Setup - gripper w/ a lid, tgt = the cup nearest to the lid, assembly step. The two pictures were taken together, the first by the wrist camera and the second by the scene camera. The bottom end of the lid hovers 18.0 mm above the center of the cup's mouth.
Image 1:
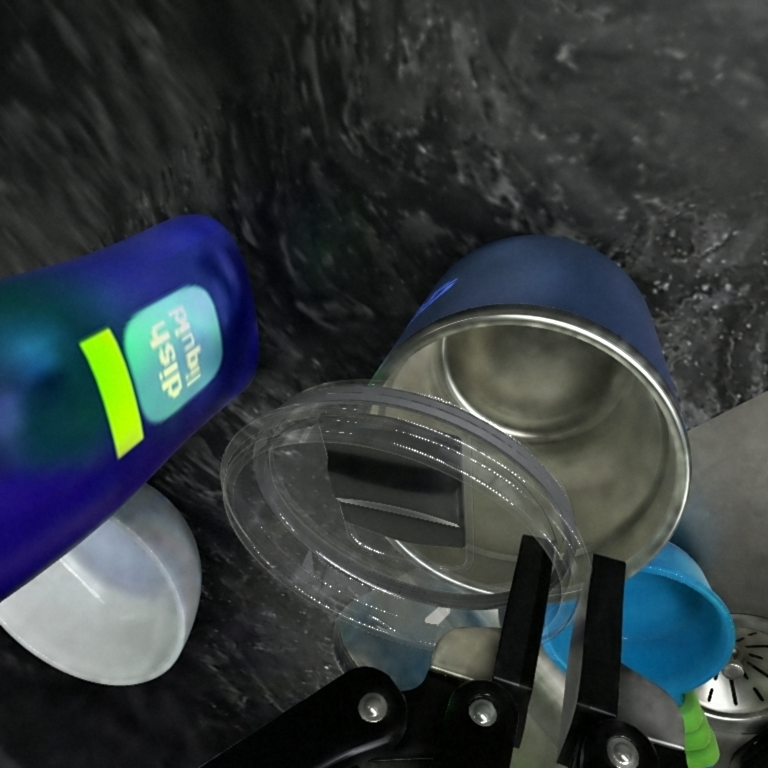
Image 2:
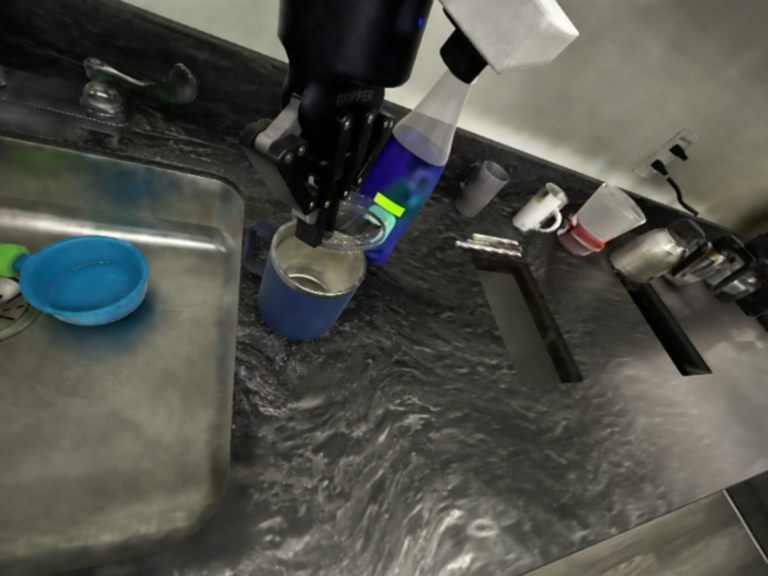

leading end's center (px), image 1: (411, 497)
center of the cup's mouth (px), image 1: (510, 473)
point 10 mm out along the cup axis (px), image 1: (507, 493)
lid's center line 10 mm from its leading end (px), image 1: (398, 529)
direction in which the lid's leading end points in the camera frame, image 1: [0.33, -0.67, 0.67]
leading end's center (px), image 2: (341, 229)
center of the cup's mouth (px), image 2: (322, 253)
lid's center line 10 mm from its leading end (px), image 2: (342, 219)
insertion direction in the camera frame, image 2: [-0.41, 0.53, 0.74]
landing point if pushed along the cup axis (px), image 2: (335, 241)
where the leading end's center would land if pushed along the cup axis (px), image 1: (425, 461)
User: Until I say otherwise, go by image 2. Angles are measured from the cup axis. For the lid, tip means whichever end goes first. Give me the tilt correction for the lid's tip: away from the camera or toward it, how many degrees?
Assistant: Away from the camera, 11°
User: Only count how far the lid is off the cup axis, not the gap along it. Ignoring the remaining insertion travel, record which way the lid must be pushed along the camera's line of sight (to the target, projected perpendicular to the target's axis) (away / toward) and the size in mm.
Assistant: Toward, 22.1 mm
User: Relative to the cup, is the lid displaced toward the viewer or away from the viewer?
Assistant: Away from the viewer
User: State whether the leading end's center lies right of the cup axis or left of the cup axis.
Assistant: right
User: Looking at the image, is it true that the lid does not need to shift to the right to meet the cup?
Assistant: Yes
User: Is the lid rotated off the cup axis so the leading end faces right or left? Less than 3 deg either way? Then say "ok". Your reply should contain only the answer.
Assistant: right
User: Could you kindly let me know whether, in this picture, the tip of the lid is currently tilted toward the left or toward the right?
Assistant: The tip is tilted toward the right.
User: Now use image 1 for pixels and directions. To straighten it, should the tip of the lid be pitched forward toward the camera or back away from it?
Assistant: The tip should be pitched back away from the camera.
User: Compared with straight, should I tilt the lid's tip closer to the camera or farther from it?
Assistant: Farther from the camera.
